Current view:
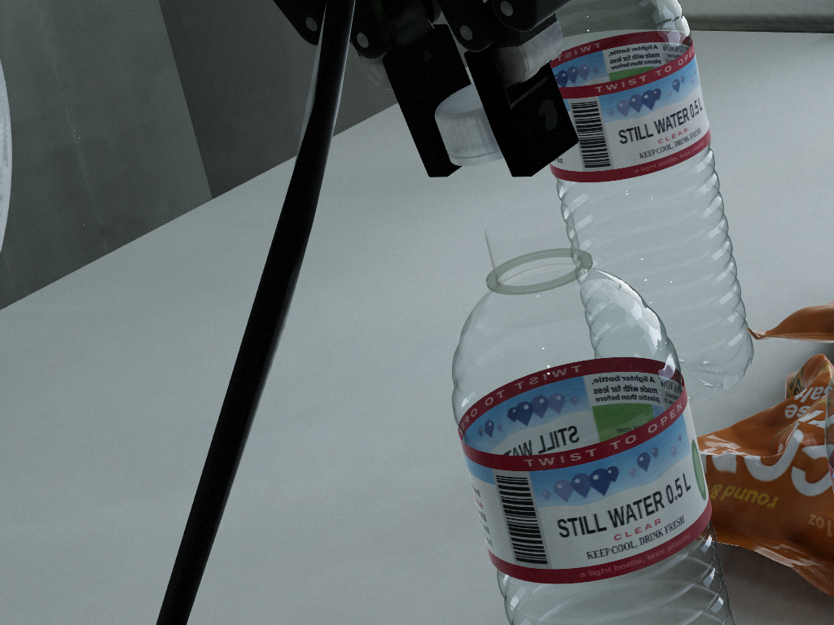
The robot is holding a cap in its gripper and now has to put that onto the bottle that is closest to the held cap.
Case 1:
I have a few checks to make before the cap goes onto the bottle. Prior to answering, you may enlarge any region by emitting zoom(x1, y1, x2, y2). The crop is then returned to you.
zoom(360, 20, 660, 320)
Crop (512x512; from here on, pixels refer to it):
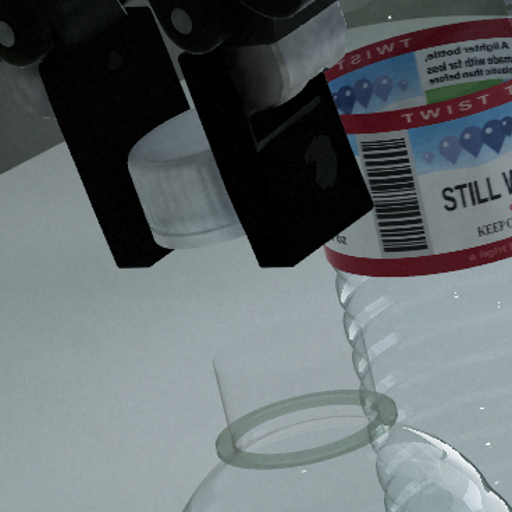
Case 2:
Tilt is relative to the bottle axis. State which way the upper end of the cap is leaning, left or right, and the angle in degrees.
Left, 7.2 degrees
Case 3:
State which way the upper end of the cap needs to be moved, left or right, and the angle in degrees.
Right, 7.2 degrees
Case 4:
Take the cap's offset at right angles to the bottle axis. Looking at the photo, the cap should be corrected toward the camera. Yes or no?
Yes
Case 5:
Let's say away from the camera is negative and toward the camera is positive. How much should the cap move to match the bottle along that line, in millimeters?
+11.1 mm
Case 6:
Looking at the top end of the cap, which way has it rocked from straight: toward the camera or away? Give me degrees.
Toward the camera, 1.7°
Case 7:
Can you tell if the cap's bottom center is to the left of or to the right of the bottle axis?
Left
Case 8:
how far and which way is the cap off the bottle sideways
2.9 mm left
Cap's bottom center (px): (236, 208)
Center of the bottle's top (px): (305, 423)
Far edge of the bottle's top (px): (298, 394)
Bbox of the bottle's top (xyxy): [215, 387, 396, 460]
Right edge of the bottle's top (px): (396, 402)
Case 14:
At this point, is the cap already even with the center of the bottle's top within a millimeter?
No
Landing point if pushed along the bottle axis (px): (282, 405)
